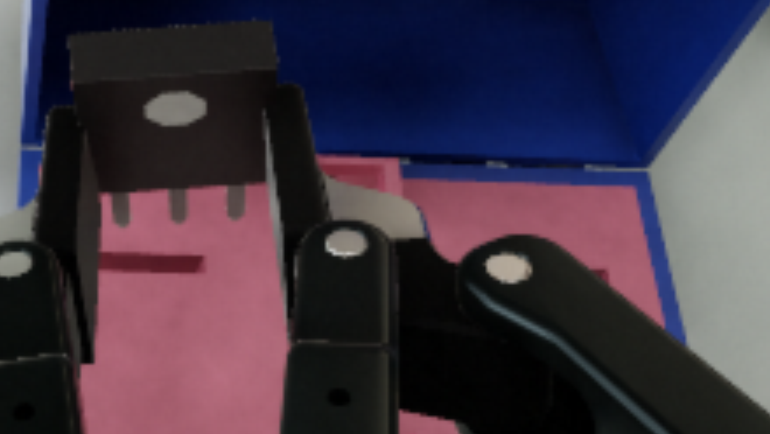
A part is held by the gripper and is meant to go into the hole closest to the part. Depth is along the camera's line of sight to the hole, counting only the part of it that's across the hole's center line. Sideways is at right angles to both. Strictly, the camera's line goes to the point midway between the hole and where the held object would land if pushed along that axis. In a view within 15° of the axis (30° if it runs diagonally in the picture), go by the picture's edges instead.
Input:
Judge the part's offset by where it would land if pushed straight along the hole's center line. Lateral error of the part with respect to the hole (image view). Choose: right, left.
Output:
Right
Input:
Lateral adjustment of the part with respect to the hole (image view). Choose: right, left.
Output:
Left
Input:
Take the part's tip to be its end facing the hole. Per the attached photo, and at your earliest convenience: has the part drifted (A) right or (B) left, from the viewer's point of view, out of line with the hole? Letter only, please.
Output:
A
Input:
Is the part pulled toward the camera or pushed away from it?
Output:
pulled
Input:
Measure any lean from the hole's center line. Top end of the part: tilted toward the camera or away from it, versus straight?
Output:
Away
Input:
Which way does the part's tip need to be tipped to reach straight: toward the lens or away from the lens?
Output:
Away from the lens, by 3°.
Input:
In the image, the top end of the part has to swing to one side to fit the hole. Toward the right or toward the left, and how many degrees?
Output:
Toward the right, 11°
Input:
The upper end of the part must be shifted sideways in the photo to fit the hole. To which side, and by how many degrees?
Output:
Right, 11°
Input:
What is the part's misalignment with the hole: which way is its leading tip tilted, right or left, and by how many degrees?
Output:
Right, 11 degrees
